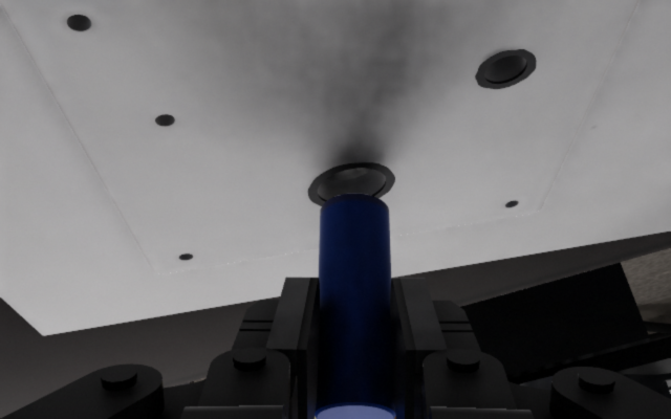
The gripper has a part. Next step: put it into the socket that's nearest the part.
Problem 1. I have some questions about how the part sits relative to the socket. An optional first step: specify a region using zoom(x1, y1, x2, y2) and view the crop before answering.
zoom(180, 39, 560, 419)
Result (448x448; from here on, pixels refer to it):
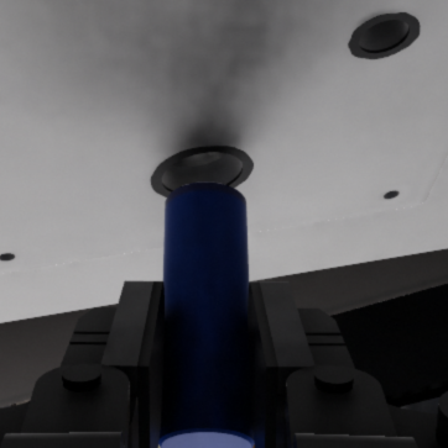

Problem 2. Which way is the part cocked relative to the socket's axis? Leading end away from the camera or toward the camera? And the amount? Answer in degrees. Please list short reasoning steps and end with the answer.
If it were straight, the part would be seen about 62° from end-on
It's seen about 57° from end-on
Its rear end leans 62 - 57 = 5° toward the camera, so its leading end points away from the camera
=> 5 degrees away

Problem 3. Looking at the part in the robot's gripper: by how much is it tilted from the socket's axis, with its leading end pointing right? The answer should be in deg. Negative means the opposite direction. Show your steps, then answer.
Leading end at (205, 202)
30 mm back along its center line: (206, 342)
If it were straight, that would be at (235, 344)
The difference has a component of 28.3 px left
At about 5.51 px/mm, that's 28.3 / 5.51 = 5.1 mm
Its rear end leans asin(5.1 / 30) = 10° that way, so its leading end points right
=> 10

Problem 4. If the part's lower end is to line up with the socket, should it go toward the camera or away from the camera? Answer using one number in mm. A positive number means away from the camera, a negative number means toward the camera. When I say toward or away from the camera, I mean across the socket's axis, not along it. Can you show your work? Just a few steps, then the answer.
Leading end at (205, 202), socket at (202, 174)
Gap along the axis ≈ 8.9 mm
Pushed straight in, it lands at (197, 165)
Its miss has a component of 10.3 px toward the camera
Scale that way ≈ 2.43 px/mm
Offset = 10.3 / 2.43 = 4.2 mm
=> 4.2

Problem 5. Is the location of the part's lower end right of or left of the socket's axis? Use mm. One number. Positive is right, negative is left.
-0.6
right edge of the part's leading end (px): (246, 200)
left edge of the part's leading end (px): (165, 205)
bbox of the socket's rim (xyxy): [161, 152, 242, 195]
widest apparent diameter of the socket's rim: 83 px
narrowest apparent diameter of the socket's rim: 40 px
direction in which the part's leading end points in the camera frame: [0.01, -0.84, 0.54]
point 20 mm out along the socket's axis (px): (220, 260)
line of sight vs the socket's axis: 60 degrees
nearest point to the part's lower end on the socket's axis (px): (210, 211)
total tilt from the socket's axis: 11 degrees
